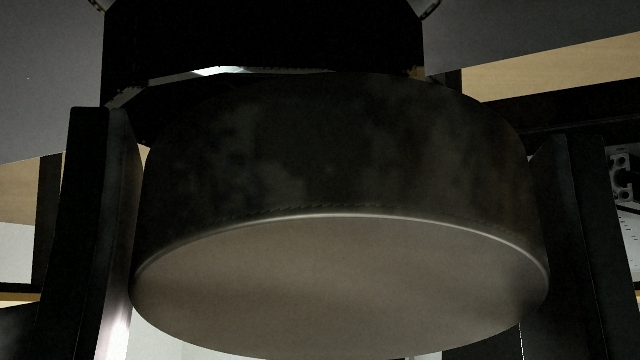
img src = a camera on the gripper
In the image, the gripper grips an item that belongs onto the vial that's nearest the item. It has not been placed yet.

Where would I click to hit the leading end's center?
(335, 189)
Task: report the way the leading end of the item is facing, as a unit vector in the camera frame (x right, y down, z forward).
[-0.01, -0.87, 0.50]
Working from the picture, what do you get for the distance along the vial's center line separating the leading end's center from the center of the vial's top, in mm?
10 mm
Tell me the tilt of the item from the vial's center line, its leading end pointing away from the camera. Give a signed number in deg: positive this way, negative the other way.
+17
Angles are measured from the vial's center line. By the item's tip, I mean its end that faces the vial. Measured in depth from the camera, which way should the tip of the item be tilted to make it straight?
Toward the camera
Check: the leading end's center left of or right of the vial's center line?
Right
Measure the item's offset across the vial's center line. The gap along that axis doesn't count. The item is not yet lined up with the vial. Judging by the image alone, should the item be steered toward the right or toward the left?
Toward the left
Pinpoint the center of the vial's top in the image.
(265, 125)
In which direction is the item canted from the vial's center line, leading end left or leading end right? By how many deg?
Right, 1 deg
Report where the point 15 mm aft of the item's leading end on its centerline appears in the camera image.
(338, 286)
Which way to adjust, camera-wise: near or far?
Far.
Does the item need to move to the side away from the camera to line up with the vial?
Yes
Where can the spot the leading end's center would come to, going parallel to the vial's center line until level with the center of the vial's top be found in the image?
(333, 120)
